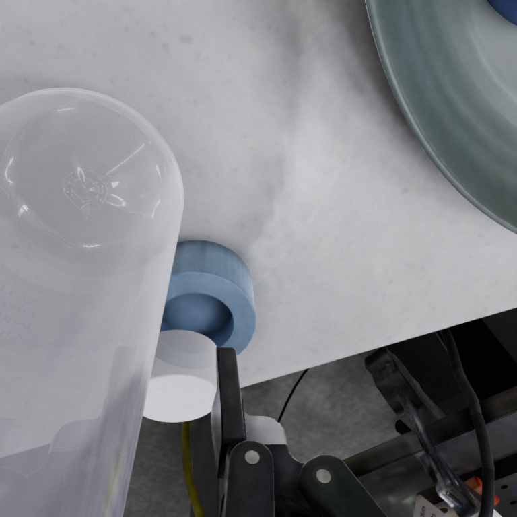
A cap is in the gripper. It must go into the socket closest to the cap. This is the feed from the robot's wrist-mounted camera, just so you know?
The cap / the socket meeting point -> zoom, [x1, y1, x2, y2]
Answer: [110, 260, 280, 430]
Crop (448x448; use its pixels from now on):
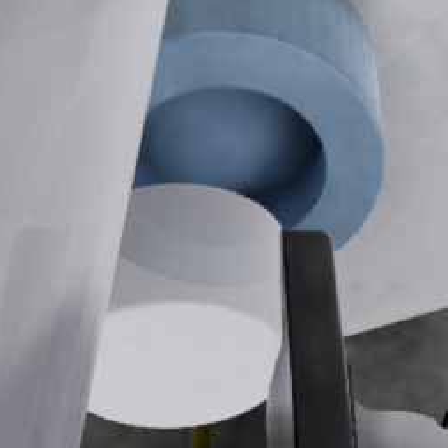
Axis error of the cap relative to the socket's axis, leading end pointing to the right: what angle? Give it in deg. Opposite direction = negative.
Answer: -4
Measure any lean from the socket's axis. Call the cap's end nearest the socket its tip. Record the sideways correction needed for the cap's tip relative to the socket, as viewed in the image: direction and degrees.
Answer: Right, 4°
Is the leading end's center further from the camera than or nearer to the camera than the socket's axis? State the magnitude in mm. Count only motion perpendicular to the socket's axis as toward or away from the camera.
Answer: 0 mm
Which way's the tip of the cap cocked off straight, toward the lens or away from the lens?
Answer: Toward
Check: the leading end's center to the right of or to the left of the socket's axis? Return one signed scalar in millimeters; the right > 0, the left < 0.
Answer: -5
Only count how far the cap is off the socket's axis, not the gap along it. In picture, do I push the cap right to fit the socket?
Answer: Yes
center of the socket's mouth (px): (225, 170)
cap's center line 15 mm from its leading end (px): (173, 351)
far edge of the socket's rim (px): (215, 247)
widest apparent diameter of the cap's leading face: 222 px
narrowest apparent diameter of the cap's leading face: 130 px
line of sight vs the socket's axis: 38°
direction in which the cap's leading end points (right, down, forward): [-0.10, -0.67, 0.73]
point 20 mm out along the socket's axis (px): (216, 262)
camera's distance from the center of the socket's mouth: 18.1 cm
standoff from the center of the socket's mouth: 19 mm
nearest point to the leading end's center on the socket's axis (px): (217, 257)
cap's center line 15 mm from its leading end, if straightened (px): (166, 335)
